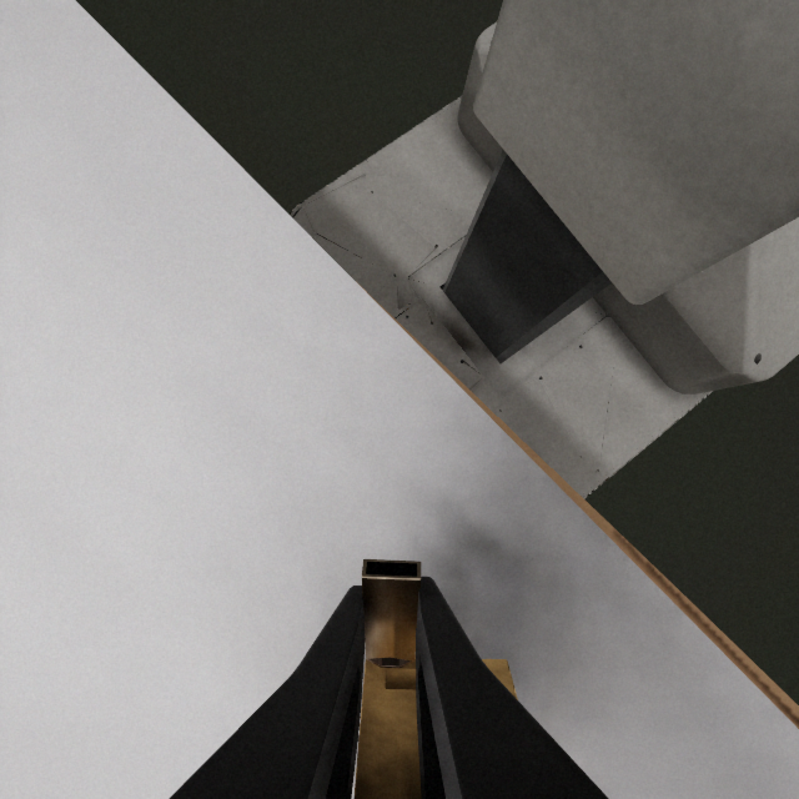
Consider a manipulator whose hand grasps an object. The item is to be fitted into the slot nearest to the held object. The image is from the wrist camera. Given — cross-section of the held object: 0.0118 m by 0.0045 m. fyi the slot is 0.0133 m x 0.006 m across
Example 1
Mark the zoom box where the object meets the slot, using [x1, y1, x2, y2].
[260, 430, 540, 710]
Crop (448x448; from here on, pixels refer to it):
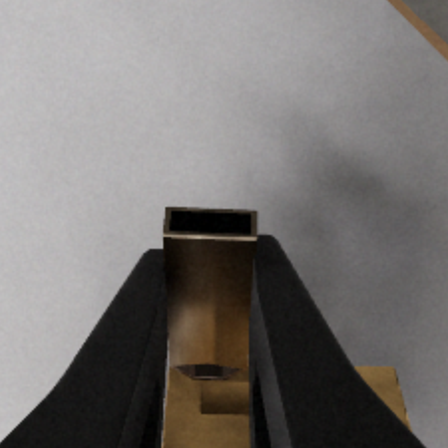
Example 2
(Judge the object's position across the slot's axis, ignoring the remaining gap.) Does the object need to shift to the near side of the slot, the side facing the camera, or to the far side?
near
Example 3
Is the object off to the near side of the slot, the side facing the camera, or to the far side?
far
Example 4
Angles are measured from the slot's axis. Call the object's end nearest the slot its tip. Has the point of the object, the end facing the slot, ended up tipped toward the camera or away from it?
Away from it
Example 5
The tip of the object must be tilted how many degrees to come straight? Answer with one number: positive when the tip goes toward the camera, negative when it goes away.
+19.4°
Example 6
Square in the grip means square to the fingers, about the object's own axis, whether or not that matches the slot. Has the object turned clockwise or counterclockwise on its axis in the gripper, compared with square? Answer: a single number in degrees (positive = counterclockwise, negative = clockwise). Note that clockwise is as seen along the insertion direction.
-1.5
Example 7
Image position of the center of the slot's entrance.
(244, 397)
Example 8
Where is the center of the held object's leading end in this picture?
(208, 366)
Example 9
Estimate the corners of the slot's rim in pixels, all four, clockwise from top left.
(200, 380), (286, 382), (289, 416), (199, 414)
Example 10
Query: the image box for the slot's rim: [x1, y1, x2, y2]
[199, 380, 289, 416]
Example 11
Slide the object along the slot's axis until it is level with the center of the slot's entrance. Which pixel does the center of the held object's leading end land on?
(208, 378)
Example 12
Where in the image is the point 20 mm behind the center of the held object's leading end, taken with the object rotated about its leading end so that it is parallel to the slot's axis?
(211, 257)
